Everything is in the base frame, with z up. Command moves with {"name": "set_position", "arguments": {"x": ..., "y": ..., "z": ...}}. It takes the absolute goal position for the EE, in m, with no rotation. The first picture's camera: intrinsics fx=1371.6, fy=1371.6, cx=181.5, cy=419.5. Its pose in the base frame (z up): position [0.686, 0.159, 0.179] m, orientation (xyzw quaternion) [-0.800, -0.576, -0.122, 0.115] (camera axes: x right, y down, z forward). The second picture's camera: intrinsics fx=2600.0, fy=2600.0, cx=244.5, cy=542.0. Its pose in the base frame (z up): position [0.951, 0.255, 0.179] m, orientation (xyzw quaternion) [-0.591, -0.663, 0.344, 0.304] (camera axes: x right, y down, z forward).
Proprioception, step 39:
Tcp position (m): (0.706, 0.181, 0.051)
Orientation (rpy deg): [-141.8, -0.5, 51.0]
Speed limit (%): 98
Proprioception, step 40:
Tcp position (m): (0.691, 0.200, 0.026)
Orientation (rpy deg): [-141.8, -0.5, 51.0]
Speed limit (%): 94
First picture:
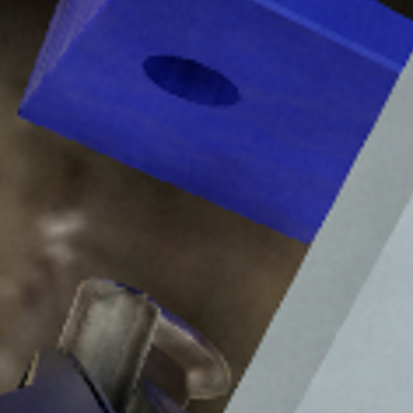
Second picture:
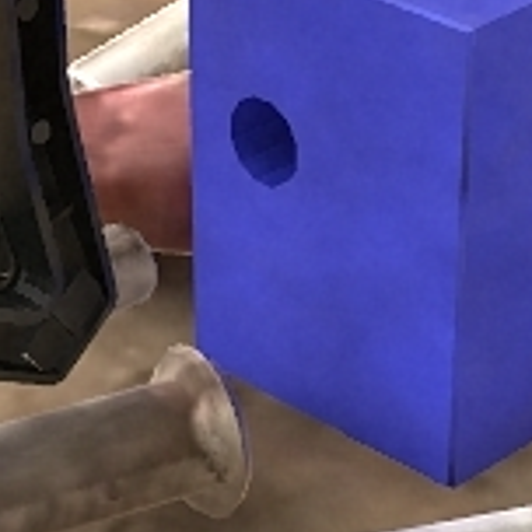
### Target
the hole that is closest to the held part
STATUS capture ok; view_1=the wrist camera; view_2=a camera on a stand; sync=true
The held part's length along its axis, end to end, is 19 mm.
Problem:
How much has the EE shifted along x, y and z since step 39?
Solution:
(-0.015, 0.019, -0.025)
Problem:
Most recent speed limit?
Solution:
94%
